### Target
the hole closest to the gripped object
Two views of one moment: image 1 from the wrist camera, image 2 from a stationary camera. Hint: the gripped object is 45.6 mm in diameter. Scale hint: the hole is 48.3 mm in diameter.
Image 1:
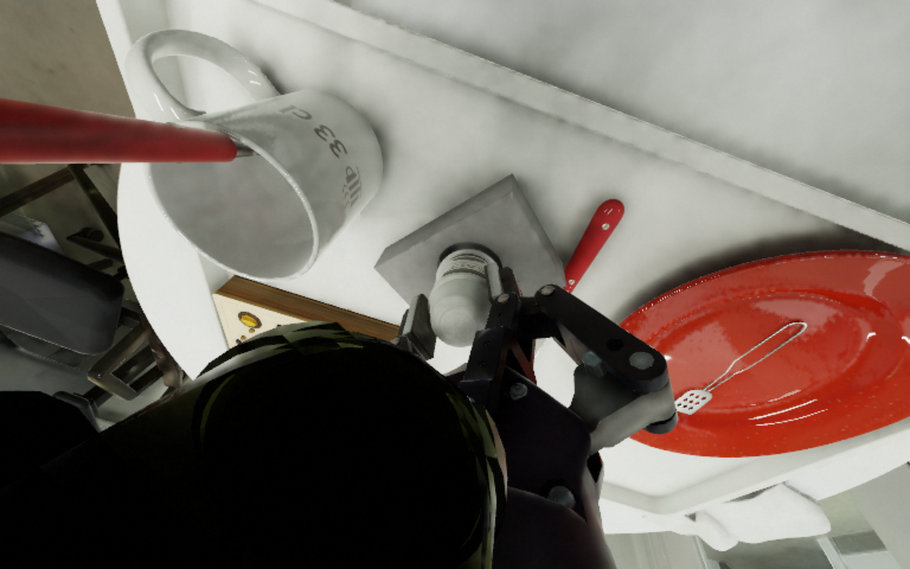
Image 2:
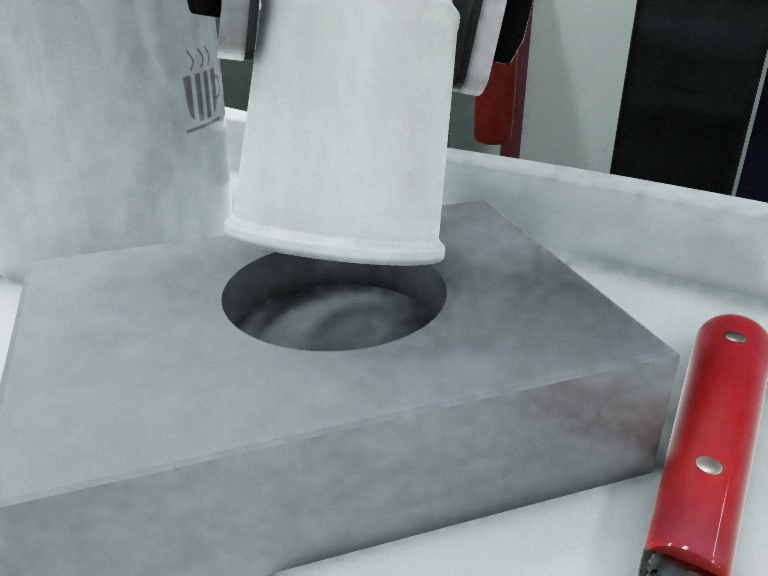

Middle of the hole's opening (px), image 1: [469, 270]
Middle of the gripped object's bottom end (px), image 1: [468, 280]
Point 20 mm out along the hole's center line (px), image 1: [465, 288]
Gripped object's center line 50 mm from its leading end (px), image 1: [462, 309]
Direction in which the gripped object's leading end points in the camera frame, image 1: [0.11, -0.33, 0.94]
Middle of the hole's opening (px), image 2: [335, 288]
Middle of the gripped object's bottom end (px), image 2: [335, 245]
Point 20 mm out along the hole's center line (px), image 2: [331, 202]
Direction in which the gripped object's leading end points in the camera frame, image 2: [-0.12, 0.98, 0.17]
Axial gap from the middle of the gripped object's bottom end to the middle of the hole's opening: 10.7 mm
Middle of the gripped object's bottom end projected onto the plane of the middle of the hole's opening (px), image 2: [337, 290]
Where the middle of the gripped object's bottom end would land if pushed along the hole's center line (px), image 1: [470, 271]
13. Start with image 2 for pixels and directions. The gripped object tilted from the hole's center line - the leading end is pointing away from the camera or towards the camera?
Towards
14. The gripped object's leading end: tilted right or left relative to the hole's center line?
Left
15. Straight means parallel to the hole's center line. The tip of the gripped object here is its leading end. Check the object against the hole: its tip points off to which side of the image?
Left
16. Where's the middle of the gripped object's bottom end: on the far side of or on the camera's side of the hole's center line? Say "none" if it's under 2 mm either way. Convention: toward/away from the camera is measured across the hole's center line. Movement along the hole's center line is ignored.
none
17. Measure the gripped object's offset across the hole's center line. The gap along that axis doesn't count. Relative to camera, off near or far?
Near
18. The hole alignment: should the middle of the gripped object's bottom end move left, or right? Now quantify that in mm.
Left, 0.4 mm
